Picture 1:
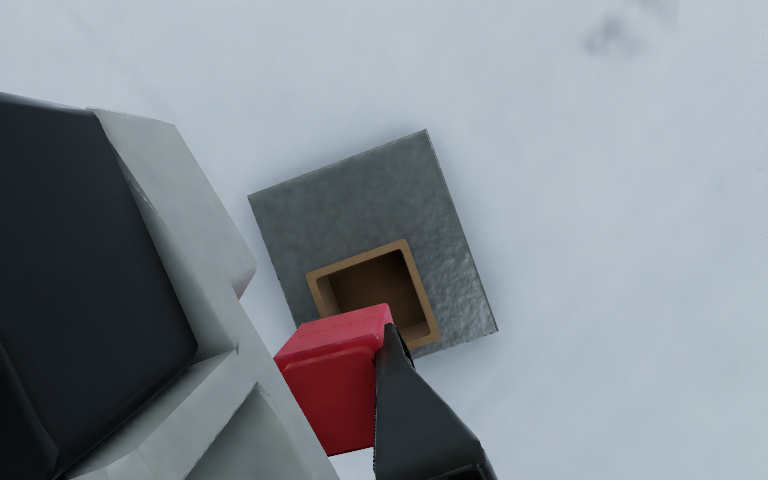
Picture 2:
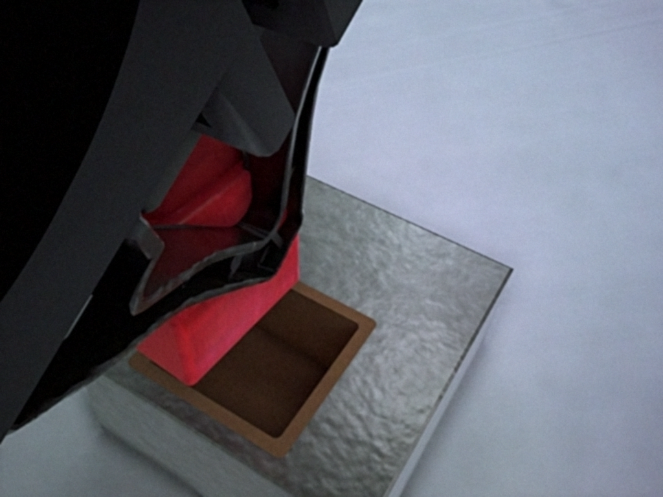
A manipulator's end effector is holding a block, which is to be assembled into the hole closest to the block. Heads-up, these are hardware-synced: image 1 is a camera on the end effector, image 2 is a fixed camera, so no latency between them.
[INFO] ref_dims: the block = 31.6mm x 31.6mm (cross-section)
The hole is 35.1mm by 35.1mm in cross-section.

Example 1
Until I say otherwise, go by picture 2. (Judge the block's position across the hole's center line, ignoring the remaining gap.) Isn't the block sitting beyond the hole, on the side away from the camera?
No
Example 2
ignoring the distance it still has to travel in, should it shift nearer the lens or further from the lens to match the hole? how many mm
further from the lens, 2.6 mm
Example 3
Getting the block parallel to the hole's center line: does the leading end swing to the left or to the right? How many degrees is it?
left, 3°
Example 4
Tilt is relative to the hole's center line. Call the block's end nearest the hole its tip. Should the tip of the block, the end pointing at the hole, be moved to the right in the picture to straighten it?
No
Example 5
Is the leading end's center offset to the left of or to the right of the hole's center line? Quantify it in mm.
left, 13.4 mm
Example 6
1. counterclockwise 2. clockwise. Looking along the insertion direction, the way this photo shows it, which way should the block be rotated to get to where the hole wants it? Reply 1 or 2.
1
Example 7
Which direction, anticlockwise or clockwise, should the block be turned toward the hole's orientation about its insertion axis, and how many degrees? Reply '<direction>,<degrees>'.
anticlockwise,5
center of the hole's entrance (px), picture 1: (373, 306)
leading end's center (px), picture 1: (355, 356)
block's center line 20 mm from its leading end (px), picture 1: (347, 378)
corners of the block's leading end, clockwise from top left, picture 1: (299, 324), (387, 302), (412, 389), (324, 410)
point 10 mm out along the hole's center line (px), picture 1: (371, 311)
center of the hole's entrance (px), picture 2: (257, 341)
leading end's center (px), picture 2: (188, 289)
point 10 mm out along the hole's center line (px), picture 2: (256, 315)
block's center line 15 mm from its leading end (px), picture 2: (177, 236)
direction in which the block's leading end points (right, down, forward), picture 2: [-0.03, 0.68, 0.73]
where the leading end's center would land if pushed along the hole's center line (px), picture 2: (197, 357)
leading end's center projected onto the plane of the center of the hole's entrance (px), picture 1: (362, 339)
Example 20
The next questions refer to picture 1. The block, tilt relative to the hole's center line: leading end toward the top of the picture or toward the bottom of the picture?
up
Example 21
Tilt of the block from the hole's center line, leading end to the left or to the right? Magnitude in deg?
right, 1°
